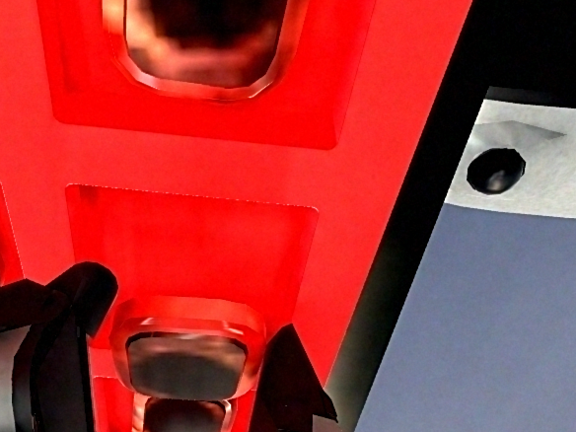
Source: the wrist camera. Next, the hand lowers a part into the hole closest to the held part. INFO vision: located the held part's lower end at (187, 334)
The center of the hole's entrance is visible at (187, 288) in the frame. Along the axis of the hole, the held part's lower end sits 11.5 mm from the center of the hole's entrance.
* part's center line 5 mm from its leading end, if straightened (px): (186, 351)
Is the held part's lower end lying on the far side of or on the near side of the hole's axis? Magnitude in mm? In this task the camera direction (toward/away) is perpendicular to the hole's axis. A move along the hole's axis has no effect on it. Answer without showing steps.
3 mm to the far side
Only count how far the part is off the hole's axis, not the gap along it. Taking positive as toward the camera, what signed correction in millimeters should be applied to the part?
+3 mm
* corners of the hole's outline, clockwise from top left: (64, 183), (328, 207), (278, 365), (82, 349)
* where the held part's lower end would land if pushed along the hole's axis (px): (190, 298)
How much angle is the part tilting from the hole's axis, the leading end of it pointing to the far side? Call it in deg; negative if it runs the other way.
-12
